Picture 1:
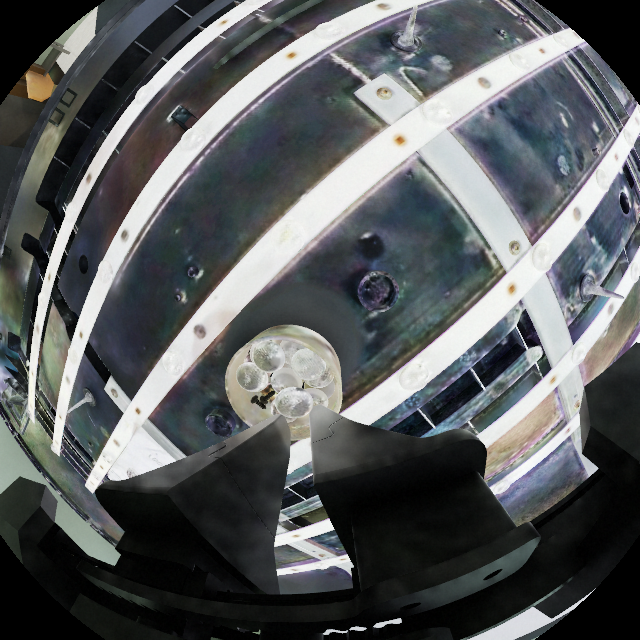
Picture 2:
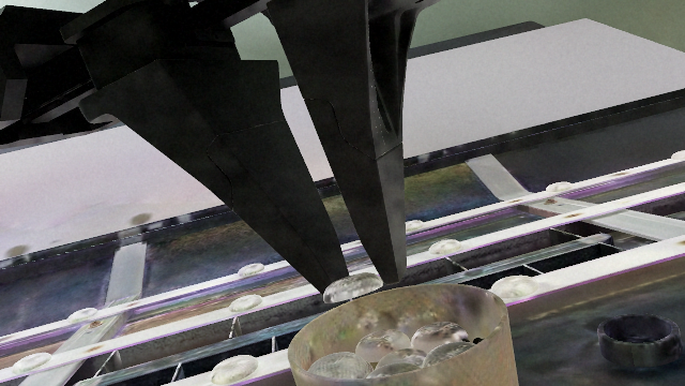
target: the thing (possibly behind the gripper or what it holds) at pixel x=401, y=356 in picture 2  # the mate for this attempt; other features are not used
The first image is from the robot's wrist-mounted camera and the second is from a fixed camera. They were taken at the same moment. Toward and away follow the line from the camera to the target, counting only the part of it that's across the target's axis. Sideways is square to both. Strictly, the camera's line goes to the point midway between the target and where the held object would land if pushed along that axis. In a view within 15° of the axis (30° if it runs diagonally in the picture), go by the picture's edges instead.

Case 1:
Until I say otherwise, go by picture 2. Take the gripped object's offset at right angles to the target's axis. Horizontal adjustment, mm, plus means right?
7.9 mm

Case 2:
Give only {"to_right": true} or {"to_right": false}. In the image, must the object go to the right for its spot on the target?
{"to_right": true}

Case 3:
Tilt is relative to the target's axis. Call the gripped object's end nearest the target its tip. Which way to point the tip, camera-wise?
Away from the camera.

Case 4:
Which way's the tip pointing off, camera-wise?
Toward the camera.

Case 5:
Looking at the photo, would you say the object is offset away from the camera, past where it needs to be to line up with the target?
Yes

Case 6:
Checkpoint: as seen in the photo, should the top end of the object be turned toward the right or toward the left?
right
